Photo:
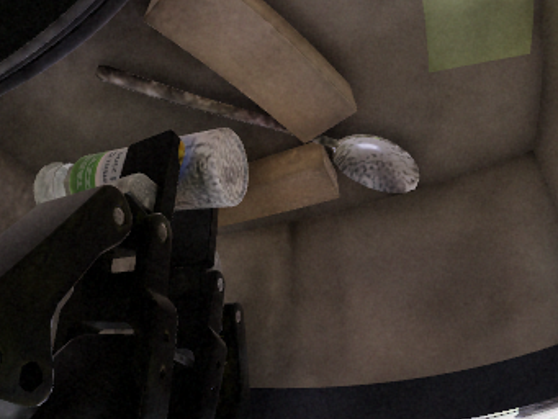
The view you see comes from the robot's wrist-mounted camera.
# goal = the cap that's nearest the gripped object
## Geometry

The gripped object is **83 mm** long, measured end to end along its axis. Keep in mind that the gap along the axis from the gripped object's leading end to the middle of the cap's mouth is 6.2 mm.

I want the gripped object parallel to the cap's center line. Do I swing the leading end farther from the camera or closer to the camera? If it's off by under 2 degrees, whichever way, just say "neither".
Closer
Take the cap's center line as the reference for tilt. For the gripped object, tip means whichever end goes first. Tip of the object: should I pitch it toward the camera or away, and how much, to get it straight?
Toward, 6°
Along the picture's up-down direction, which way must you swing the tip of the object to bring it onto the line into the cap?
Downward
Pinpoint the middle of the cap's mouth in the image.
[73, 189]
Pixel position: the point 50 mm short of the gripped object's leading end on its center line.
[161, 175]
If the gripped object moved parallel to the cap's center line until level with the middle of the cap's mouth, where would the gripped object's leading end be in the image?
[73, 188]
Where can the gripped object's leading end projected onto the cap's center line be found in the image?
[82, 186]
